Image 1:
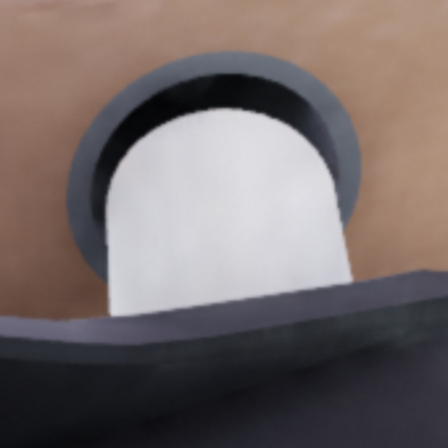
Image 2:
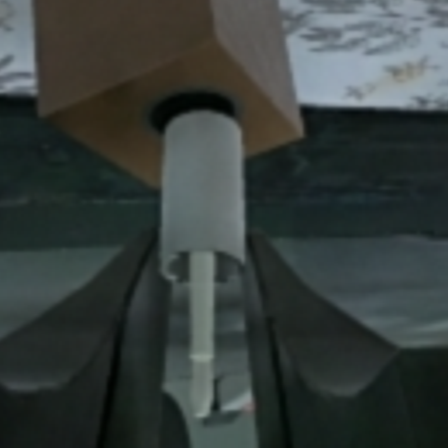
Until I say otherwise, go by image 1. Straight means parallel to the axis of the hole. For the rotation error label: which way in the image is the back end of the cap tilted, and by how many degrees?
Left, 10°
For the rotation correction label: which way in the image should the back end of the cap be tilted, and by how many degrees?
Right, 10°
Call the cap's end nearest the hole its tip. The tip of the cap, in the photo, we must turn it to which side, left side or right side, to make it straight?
left
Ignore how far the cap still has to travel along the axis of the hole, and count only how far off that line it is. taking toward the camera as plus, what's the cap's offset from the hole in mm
+2.3 mm
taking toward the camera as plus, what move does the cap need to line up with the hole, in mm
-2.3 mm
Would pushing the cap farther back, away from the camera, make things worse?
No
